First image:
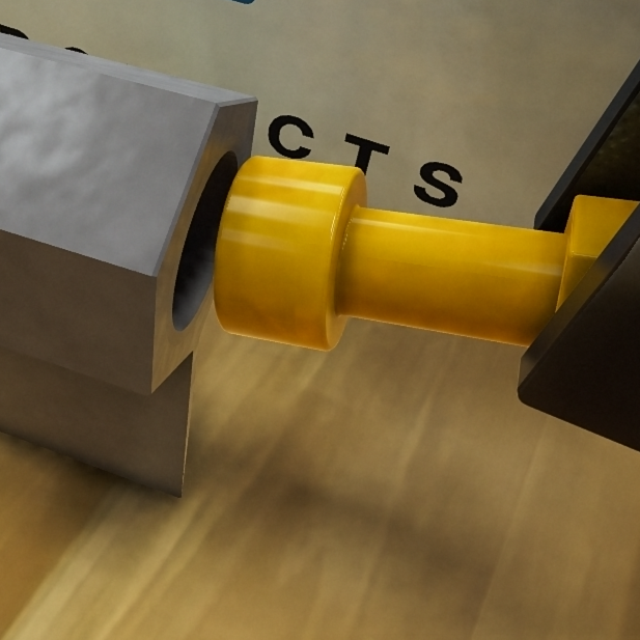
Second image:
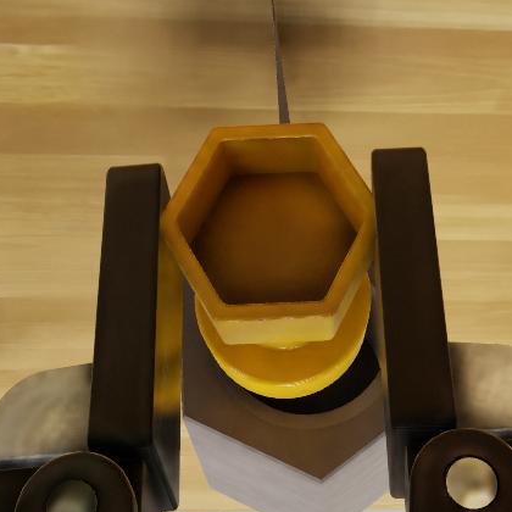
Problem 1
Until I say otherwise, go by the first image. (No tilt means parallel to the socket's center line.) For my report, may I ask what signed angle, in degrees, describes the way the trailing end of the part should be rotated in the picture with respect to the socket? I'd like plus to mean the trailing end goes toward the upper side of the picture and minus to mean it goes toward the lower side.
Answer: -7.4°
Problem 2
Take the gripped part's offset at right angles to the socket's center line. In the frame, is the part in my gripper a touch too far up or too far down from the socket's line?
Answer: up
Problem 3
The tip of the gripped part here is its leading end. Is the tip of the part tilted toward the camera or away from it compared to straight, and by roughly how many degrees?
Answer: Away from the camera, 6.4°
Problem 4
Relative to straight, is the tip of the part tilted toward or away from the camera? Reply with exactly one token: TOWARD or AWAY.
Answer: AWAY
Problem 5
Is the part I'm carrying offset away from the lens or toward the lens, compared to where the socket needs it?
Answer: It's offset away from the lens.
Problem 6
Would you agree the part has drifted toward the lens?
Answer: No
